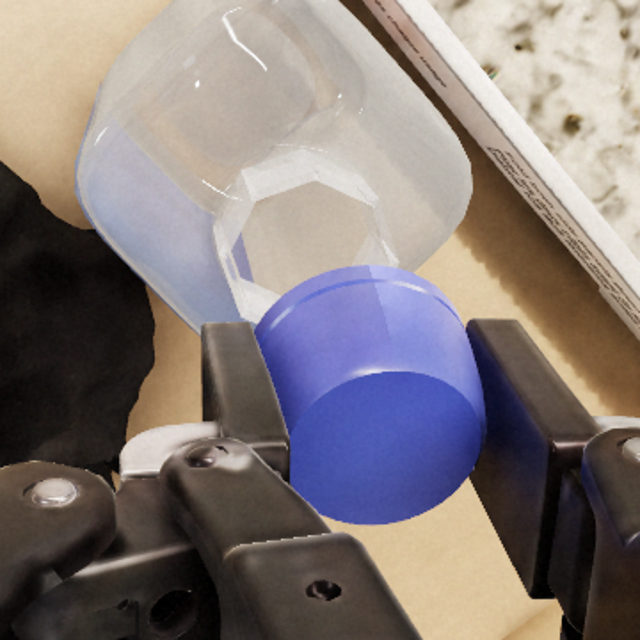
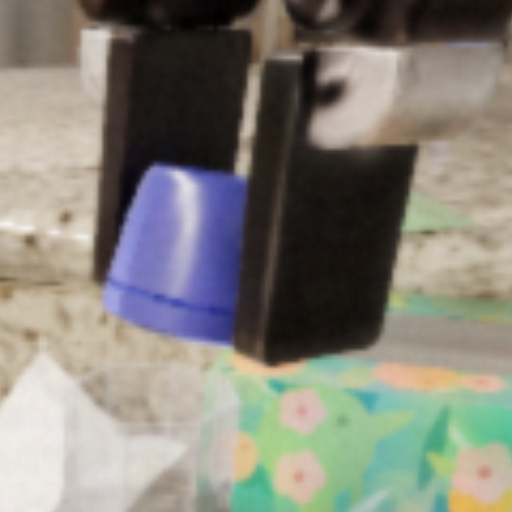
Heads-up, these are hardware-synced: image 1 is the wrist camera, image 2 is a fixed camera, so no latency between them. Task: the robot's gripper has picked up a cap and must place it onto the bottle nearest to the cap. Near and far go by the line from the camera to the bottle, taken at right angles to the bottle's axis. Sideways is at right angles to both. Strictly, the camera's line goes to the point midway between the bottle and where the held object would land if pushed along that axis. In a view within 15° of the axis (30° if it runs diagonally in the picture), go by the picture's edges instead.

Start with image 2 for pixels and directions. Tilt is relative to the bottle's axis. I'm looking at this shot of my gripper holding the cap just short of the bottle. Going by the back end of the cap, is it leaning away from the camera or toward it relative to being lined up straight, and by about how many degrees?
Away from the camera, 10°
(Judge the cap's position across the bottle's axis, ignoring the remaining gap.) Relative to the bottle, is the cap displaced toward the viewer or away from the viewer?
Away from the viewer
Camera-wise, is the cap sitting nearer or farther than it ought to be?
farther
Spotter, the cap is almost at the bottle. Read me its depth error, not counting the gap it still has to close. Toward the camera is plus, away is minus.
-12.7 mm
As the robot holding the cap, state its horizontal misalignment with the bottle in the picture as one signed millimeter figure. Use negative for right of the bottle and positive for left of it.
-7.2 mm
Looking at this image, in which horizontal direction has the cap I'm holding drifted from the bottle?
To the right.
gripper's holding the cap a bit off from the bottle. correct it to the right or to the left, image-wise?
to the left
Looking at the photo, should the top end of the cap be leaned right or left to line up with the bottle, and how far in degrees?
Left, 10°
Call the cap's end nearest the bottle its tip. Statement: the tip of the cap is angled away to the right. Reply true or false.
false
